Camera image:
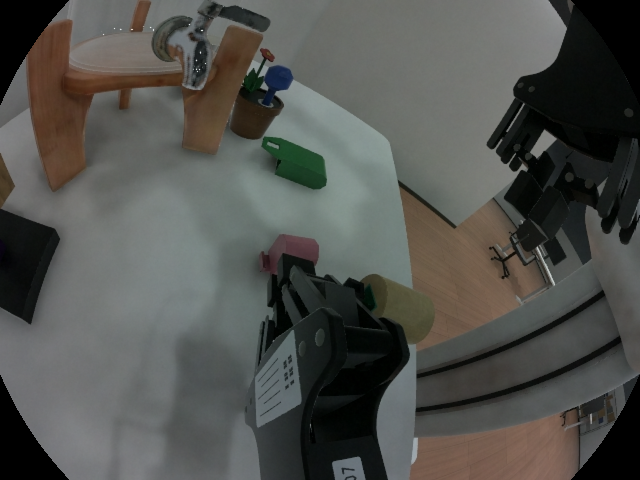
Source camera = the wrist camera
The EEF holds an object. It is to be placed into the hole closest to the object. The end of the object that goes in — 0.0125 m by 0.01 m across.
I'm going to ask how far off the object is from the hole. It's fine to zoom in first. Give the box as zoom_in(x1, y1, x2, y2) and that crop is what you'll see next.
zoom_in(320, 250, 420, 350)
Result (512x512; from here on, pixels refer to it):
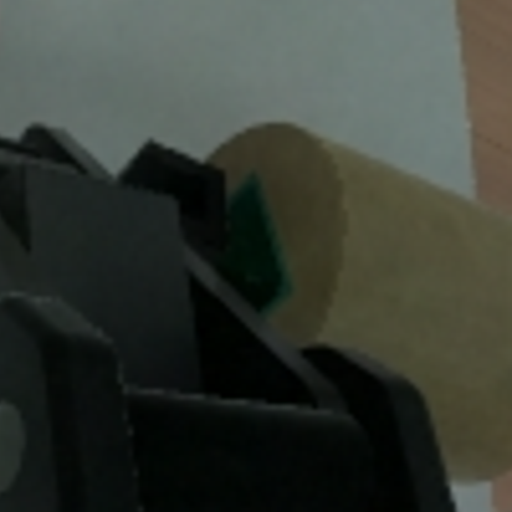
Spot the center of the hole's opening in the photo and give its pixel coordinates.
(230, 271)
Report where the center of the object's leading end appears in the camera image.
(205, 233)
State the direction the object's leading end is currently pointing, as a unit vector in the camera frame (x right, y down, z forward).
[0.89, 0.41, 0.20]
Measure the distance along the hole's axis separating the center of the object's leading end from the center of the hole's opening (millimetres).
2
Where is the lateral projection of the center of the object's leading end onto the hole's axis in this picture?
(216, 266)
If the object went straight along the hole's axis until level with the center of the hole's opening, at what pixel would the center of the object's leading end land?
(219, 238)
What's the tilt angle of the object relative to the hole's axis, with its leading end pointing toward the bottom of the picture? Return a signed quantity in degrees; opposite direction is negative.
+1.9
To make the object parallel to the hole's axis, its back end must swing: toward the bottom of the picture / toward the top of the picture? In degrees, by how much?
1.9° down
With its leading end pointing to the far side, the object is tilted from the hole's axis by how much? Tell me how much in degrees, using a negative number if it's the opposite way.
-7.6
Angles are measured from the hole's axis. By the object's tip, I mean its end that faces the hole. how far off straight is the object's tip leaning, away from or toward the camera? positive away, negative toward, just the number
-7.6°
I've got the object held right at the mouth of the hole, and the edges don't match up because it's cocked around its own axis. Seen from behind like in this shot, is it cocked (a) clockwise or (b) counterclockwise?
a
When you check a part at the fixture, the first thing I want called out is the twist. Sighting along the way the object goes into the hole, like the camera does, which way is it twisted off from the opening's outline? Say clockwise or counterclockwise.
clockwise
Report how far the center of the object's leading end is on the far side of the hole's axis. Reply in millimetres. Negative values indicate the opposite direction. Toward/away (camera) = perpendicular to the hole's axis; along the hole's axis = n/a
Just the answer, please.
+5
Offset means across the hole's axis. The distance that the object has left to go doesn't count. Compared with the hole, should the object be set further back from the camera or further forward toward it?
Further forward
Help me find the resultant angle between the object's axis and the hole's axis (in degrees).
7.8
